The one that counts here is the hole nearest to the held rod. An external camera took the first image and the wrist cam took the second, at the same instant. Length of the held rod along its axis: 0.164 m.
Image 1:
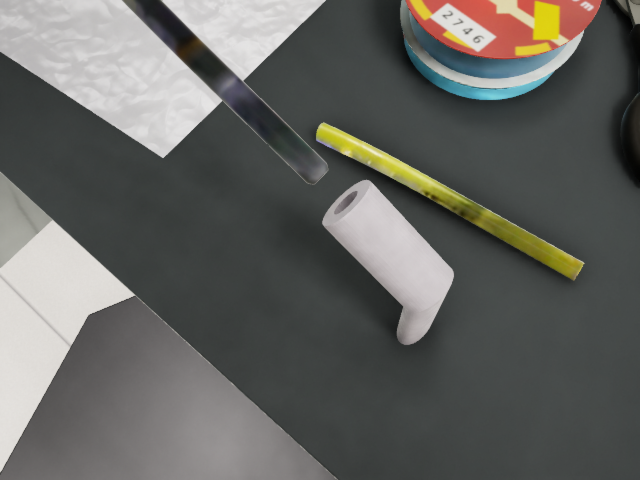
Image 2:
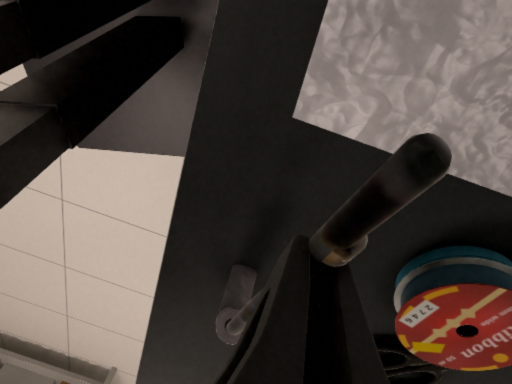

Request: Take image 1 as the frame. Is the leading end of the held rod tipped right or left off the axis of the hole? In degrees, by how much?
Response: 2 deg right

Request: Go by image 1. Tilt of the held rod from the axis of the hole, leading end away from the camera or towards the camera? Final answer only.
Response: towards

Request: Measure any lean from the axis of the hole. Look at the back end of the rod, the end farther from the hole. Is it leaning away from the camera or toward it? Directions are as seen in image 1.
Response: Away

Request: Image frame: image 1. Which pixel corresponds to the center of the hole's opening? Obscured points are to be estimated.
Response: (345, 202)

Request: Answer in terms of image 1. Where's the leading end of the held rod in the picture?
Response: (321, 177)

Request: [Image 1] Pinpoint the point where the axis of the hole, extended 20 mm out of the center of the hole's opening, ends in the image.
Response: (296, 151)

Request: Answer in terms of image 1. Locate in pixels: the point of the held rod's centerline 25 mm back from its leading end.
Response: (256, 113)

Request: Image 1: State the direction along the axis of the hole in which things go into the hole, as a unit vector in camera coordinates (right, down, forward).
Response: [0.68, 0.67, 0.29]

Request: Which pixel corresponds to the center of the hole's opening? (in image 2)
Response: (232, 326)

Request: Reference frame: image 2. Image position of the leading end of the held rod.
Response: (232, 328)

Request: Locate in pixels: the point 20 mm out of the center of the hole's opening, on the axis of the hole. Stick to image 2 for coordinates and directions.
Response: (234, 329)

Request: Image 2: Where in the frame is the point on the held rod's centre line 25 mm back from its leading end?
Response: (243, 319)

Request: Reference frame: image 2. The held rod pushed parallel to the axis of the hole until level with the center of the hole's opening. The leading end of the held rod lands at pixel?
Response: (232, 327)

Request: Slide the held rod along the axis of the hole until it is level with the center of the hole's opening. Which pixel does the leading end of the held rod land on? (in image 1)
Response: (346, 203)

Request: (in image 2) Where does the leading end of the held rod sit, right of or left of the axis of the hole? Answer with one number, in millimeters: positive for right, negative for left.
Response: -0.4
